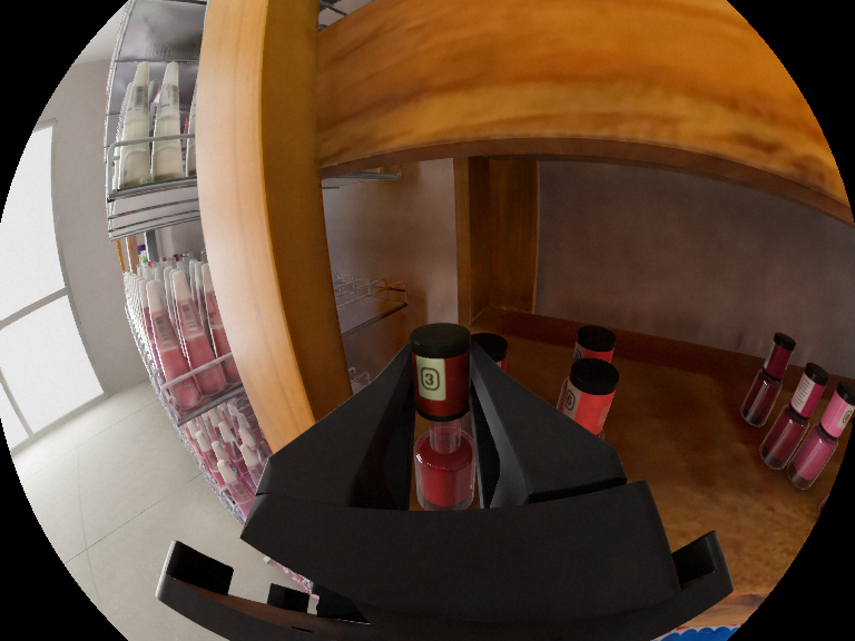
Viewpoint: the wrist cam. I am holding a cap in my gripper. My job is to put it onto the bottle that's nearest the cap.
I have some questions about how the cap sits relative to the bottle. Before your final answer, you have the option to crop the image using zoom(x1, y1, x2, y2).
zoom(370, 310, 540, 480)
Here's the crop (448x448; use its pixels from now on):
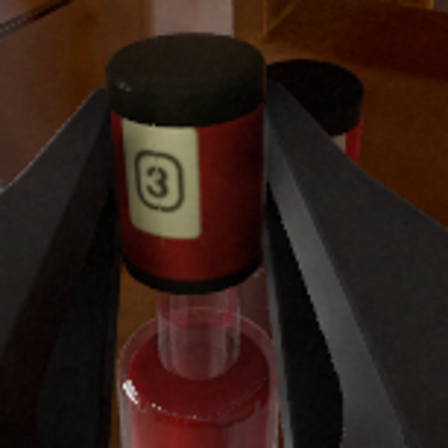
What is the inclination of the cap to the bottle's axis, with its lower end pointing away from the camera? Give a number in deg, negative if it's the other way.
-5
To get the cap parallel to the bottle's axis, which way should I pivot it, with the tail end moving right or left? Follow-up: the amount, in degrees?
1° right
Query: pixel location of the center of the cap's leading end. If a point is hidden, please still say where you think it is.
(193, 252)
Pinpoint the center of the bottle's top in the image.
(198, 301)
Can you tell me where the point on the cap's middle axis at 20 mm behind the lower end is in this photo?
(188, 135)
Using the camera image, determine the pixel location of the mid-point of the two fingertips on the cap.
(188, 117)
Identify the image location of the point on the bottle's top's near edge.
(198, 330)
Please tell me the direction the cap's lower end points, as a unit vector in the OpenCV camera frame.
[0.06, 0.95, 0.31]
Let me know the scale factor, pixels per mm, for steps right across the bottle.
6.4
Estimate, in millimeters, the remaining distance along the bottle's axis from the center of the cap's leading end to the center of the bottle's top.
9 mm
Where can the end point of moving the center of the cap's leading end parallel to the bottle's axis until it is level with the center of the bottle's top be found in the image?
(194, 294)
